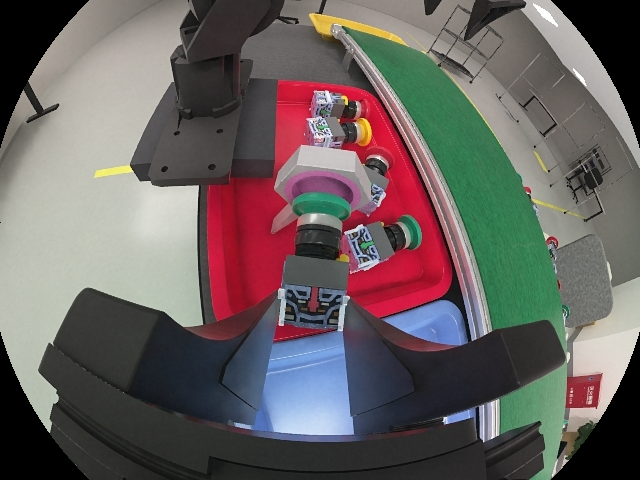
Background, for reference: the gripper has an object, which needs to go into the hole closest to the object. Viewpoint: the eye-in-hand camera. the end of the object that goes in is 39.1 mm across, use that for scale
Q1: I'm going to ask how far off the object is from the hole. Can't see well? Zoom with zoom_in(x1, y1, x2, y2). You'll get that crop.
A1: zoom_in(170, 140, 420, 390)
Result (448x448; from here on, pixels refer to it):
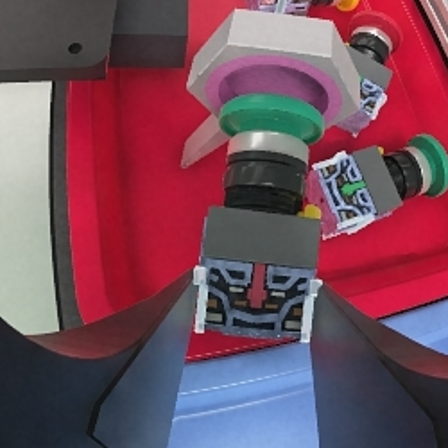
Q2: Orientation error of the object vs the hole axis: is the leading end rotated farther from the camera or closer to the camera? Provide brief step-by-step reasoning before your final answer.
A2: If it were straight, the object would be seen about 58° from end-on
It's seen about 66° from end-on
Its tail end leans 66 - 58 = 8° farther from the camera, so its leading end points closer to the camera
Answer: Closer
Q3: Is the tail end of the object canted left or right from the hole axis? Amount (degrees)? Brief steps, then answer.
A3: Leading end at [272, 111]
50 mm back along its center line: [258, 245]
If it were straight, that would be at [256, 241]
The difference has a component of 1.9 px right
At about 2.99 px/mm, that's 1.9 / 2.99 = 0.6 mm
Its tail end leans asin(0.6 / 50) = 1° that way, so its leading end points left
Answer: 1 degree right
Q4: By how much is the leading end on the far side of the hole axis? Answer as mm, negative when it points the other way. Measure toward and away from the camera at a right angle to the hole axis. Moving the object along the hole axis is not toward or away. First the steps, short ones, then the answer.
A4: Leading end at [272, 111], hole at [273, 99]
Gap along the axis ≈ 3.1 mm
Pushed straight in, it lands at [273, 104]
Its miss has a component of 4.8 px farther from the camera
Scale that way ≈ 1.47 px/mm
Offset = 4.8 / 1.47 = 3.3 mm
Answer: 3.3
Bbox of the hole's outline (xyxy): [218, 64, 328, 127]
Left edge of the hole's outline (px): [218, 93]
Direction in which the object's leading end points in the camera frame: [0.10, -0.96, 0.25]
